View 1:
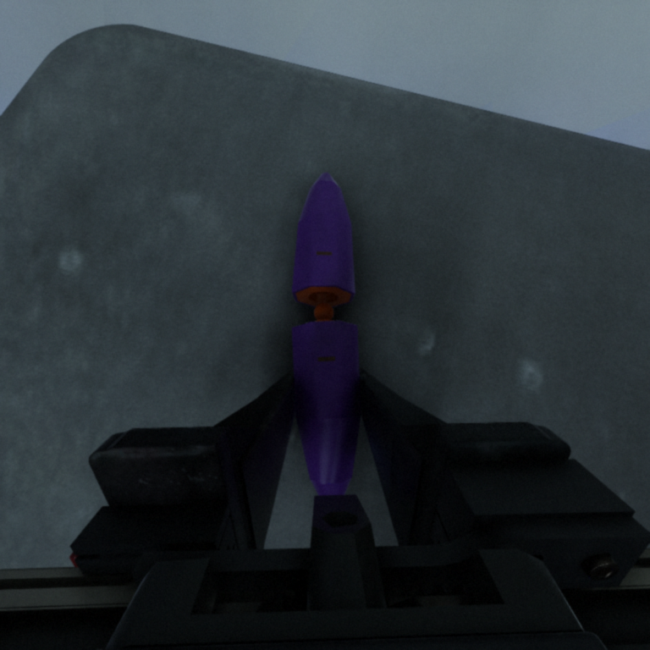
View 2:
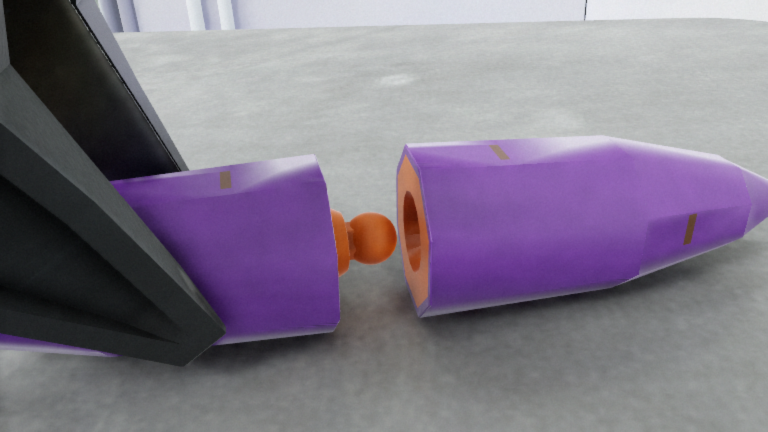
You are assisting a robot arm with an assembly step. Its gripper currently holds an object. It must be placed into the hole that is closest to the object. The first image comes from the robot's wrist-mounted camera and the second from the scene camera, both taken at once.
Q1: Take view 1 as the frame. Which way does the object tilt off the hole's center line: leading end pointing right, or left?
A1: Left
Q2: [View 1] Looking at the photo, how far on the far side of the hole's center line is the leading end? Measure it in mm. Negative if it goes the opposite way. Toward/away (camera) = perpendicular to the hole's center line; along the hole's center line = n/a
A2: +0.4
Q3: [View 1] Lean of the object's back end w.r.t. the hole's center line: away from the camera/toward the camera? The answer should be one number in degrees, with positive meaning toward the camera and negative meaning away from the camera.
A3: +1
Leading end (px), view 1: (323, 303)
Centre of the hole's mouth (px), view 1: (323, 297)
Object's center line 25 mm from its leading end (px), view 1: (325, 347)
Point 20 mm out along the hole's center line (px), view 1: (322, 332)
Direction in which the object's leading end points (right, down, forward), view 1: [-0.04, -0.97, 0.25]
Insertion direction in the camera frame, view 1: [0.02, -0.97, 0.23]
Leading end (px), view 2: (396, 235)
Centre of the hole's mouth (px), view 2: (412, 231)
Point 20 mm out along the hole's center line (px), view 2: (316, 242)
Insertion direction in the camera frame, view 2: [0.98, -0.11, 0.14]
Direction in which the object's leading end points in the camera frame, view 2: [0.97, -0.11, 0.20]
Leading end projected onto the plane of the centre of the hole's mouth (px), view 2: (412, 233)
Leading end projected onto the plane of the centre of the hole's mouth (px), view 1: (323, 297)
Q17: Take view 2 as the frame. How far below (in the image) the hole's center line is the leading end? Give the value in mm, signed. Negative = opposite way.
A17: +0.4
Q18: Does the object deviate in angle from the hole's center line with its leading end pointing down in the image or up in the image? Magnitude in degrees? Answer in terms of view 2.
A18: Up, 1°
